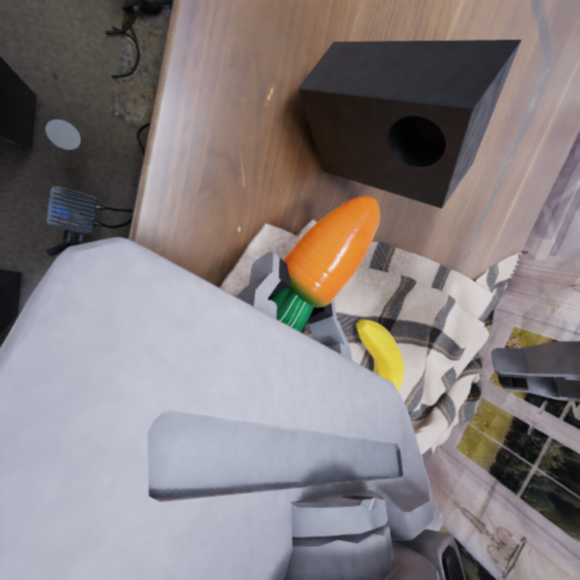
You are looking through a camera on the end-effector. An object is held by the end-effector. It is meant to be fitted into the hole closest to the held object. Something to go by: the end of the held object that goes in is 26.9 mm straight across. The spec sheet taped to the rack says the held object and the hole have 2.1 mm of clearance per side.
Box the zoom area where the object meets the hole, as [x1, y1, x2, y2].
[190, 50, 540, 400]
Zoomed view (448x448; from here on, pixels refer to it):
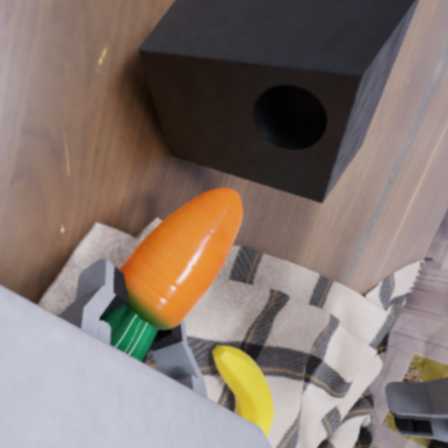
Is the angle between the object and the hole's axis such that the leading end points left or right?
Right
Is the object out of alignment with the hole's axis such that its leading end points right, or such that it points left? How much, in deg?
Right, 4°
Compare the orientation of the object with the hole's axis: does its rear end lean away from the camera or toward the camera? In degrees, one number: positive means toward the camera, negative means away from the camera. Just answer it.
-11
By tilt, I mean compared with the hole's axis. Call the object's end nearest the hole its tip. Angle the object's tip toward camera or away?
away
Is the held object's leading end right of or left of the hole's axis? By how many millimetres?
Left, 0.4 mm
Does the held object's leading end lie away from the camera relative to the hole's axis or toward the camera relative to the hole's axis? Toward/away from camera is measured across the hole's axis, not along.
Away
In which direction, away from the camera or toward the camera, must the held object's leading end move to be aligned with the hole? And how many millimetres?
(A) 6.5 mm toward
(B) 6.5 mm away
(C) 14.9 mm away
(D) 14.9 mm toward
D
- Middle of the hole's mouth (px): (287,120)
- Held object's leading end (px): (235,191)
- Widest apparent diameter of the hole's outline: 75 px
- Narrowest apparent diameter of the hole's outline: 63 px
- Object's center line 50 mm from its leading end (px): (165,276)
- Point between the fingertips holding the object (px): (136,294)
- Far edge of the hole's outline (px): (270,143)
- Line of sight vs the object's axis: 70°
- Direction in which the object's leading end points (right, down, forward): [0.63, -0.77, -0.12]
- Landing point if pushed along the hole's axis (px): (270,142)
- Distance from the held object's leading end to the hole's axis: 14.9 mm
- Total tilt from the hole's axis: 11°
